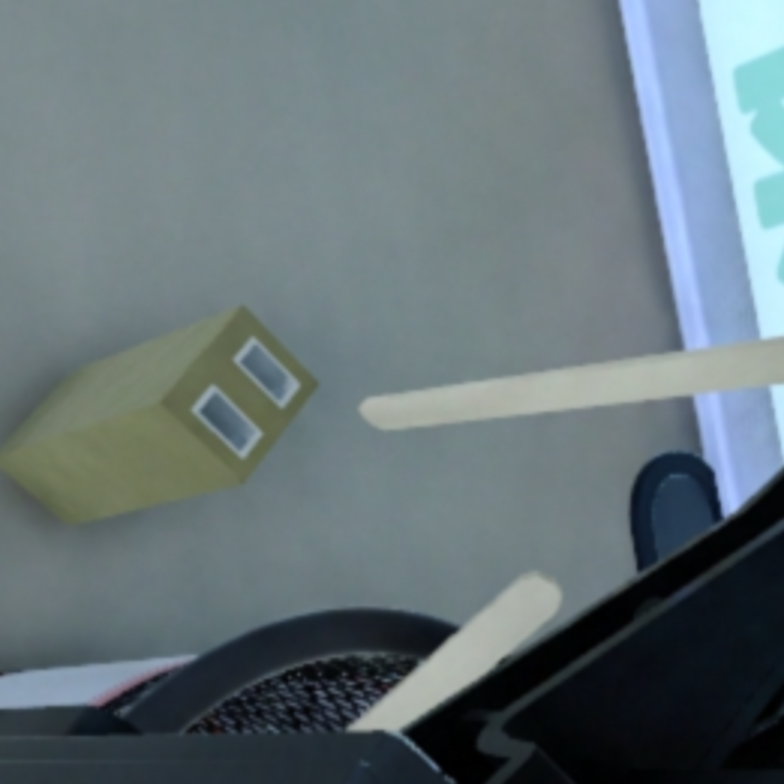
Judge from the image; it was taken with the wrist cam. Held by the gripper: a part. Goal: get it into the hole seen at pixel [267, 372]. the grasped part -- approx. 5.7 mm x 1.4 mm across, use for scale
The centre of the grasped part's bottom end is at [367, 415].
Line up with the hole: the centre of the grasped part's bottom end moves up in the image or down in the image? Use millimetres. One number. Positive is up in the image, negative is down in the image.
10.7
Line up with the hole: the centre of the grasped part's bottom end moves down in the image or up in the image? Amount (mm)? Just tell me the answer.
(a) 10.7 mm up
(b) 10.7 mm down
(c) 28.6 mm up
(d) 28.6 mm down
a
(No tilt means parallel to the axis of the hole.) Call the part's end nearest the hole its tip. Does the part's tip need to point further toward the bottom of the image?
Yes
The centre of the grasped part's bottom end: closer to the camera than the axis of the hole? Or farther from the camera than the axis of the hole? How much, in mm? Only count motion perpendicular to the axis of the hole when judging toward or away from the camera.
8.8 mm farther
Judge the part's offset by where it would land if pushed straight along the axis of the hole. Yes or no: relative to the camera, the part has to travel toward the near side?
Yes
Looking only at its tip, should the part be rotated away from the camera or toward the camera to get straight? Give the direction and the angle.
Toward the camera, 6°
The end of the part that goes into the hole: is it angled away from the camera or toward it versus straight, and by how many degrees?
Away from the camera, 6°
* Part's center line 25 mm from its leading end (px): [463, 402]
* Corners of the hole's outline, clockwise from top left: [255, 342], [294, 382], [279, 402], [239, 362]
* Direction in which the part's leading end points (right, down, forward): [-0.72, 0.08, 0.68]
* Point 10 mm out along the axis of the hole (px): [305, 360]
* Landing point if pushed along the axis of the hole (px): [334, 424]
